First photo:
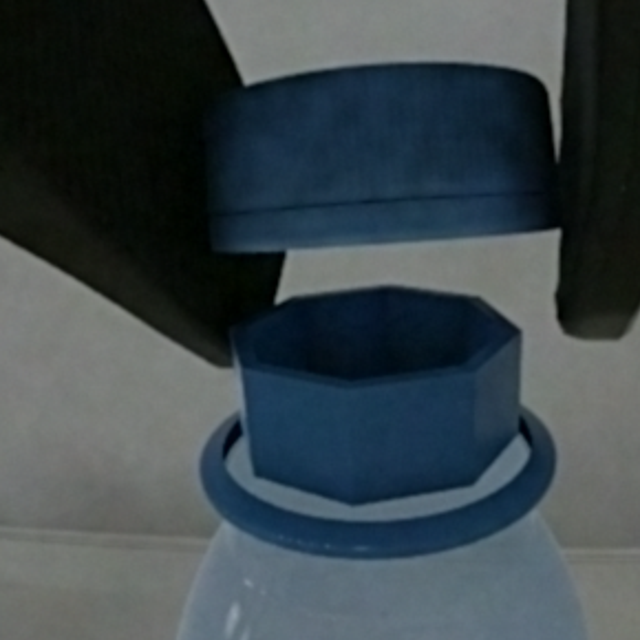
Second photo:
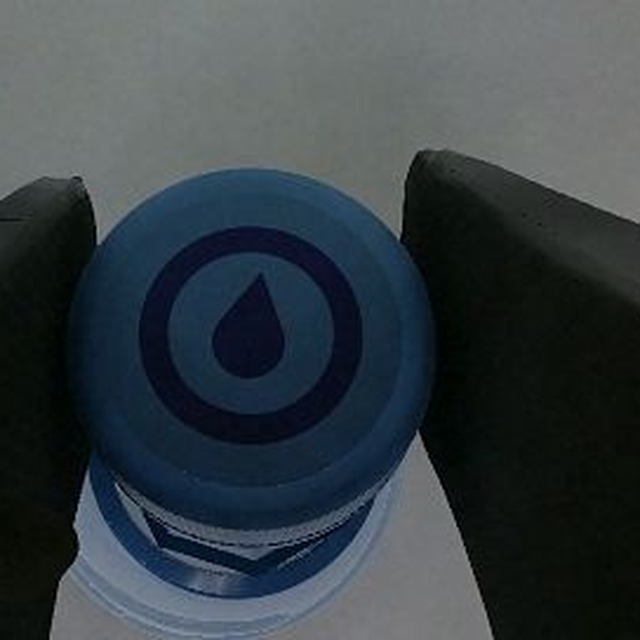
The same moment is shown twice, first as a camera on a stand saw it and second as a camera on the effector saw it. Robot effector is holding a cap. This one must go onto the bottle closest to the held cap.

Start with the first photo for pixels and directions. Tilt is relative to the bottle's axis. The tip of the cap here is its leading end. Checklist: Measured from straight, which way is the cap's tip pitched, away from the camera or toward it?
The tip is pitched 11° toward the camera.
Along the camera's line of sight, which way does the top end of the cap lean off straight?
Away from the camera
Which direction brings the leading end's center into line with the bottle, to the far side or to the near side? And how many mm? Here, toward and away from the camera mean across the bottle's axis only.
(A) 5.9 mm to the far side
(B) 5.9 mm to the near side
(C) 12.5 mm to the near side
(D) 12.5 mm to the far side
B
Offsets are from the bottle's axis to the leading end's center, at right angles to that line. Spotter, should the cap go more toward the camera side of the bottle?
Yes
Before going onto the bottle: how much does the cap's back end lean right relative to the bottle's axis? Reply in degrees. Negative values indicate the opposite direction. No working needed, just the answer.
-1
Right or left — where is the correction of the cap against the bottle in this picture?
Left
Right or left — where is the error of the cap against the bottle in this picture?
Right
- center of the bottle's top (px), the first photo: [371, 326]
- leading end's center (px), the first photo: [387, 235]
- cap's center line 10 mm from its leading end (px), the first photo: [377, 125]
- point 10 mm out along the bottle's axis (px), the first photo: [363, 211]
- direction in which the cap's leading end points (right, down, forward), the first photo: [0.09, 0.96, 0.26]
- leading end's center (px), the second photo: [250, 370]
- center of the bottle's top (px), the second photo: [242, 438]
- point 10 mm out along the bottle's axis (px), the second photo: [249, 439]
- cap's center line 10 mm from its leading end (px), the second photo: [250, 341]
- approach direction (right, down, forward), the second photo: [-0.05, 0.26, 0.97]
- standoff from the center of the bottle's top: 6.5 mm
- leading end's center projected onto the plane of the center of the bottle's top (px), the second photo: [246, 374]
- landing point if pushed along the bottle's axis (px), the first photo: [390, 304]
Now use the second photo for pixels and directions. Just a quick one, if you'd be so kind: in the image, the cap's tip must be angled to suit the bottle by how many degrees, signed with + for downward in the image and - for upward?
-10°
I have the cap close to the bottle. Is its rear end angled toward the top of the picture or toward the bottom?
Top
